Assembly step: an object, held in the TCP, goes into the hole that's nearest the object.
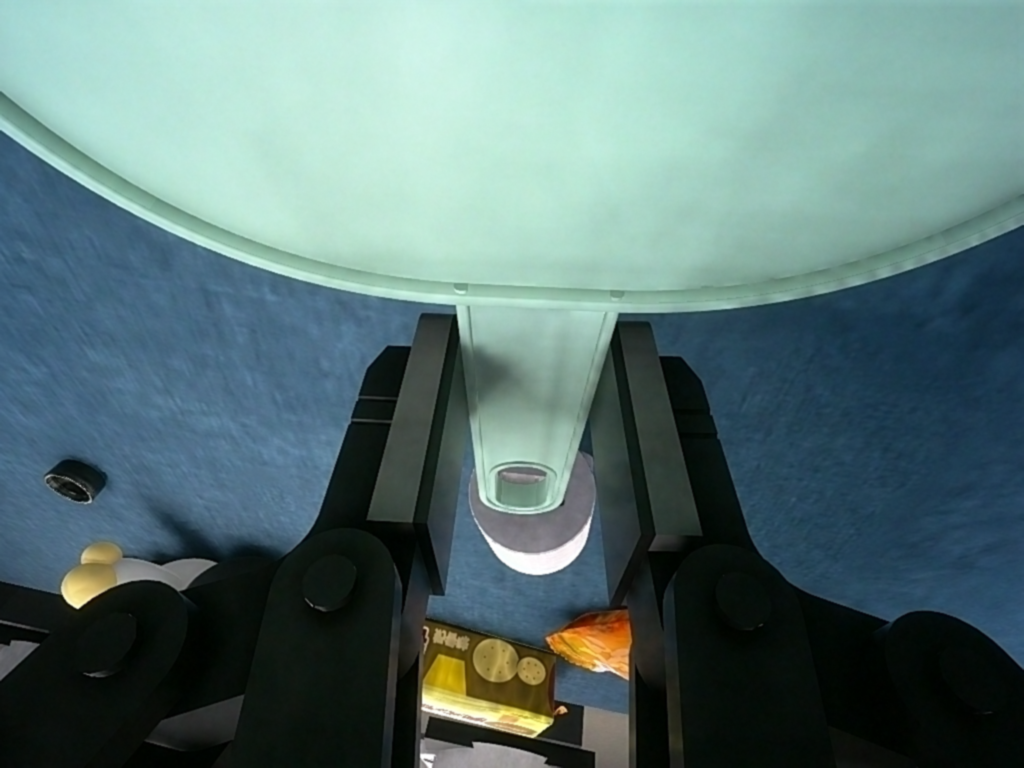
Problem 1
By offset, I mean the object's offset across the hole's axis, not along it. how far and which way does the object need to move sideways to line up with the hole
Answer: 4.0 mm right

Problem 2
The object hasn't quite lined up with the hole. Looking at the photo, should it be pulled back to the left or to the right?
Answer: It should be pulled back to the right.

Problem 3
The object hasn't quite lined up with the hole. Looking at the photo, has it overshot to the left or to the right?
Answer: It has overshot to the left.

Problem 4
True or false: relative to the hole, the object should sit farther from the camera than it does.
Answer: True

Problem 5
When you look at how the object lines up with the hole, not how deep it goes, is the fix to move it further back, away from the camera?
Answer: Yes

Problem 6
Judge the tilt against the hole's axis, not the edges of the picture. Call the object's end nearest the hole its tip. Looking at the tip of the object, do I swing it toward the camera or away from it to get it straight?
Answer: Away

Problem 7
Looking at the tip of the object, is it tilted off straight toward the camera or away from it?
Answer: Toward

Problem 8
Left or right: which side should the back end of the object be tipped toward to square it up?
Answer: Left

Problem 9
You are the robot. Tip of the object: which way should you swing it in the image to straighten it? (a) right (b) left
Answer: a

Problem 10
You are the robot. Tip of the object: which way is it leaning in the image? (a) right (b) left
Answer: b

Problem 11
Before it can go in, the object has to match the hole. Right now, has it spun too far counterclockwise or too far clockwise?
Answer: counterclockwise

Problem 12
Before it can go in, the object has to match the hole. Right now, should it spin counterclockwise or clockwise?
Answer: clockwise

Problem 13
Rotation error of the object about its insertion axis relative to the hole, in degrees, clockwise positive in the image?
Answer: -6
